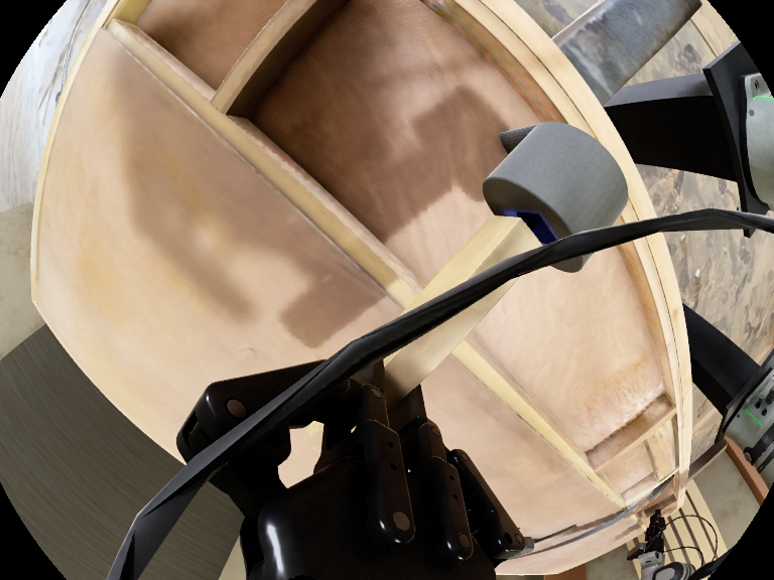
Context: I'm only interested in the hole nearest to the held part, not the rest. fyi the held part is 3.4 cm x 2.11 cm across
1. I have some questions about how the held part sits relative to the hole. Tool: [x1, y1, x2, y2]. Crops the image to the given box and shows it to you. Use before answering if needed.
[320, 120, 620, 420]
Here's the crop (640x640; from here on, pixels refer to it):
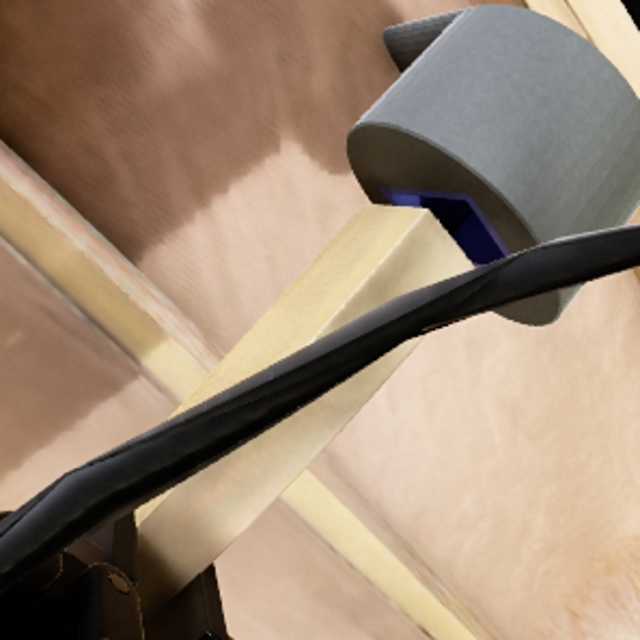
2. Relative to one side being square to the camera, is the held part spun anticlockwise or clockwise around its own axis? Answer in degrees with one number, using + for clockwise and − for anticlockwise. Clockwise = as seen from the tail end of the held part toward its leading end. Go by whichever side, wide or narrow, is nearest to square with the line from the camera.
+25
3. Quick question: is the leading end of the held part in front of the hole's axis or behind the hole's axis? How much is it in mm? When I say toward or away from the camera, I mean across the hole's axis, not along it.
behind, 2 mm
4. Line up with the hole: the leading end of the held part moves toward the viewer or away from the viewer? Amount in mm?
toward, 2 mm
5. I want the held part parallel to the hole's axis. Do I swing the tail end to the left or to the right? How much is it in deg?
left, 1°
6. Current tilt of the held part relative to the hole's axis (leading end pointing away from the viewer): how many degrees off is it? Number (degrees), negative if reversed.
-1
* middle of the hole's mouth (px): (449, 230)
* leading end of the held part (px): (418, 234)
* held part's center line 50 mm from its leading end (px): (287, 382)
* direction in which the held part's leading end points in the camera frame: [0.67, -0.74, -0.12]
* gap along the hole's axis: 6 mm
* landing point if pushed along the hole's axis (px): (431, 218)
